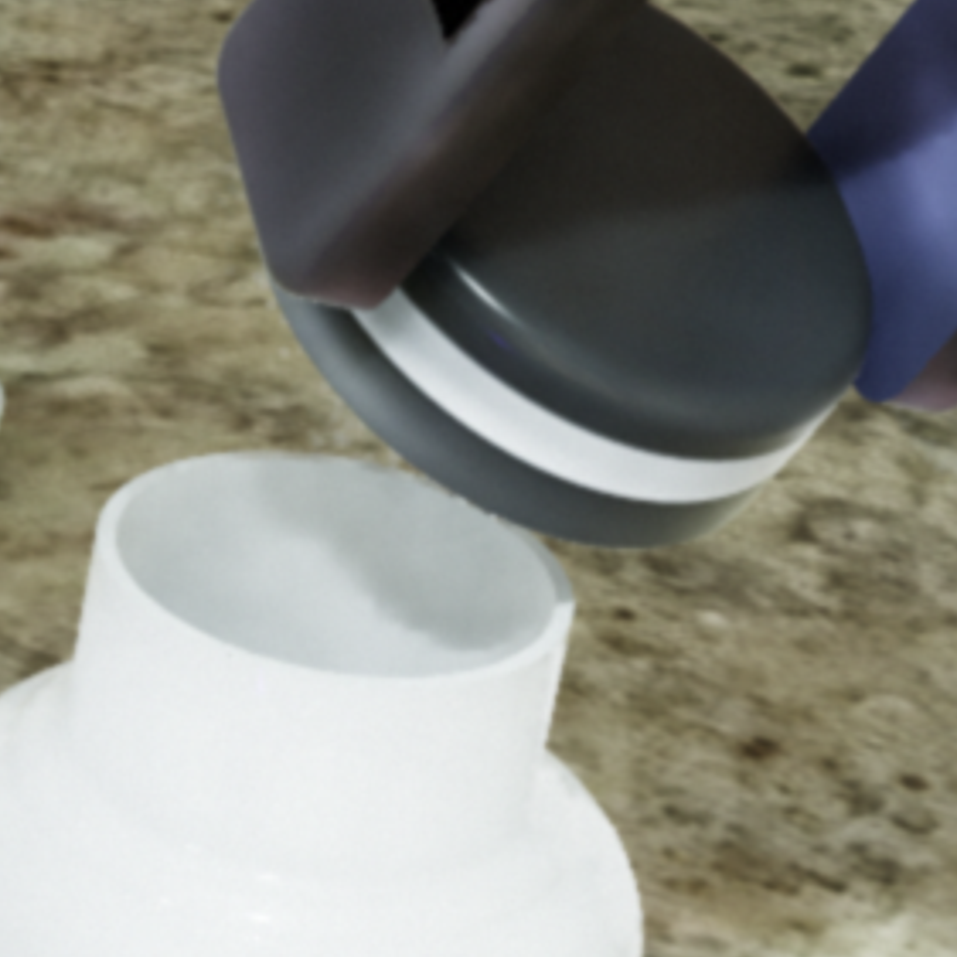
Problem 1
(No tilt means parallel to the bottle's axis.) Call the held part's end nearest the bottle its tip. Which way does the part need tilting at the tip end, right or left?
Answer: Right
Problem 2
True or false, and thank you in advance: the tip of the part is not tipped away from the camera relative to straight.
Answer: False
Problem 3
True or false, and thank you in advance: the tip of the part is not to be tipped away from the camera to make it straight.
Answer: True
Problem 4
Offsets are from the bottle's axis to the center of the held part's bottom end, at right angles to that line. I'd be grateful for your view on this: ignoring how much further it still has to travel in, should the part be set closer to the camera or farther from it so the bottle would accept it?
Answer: closer
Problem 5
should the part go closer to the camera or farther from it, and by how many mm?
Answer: closer to the camera, 10.4 mm
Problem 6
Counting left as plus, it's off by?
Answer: -8.4 mm
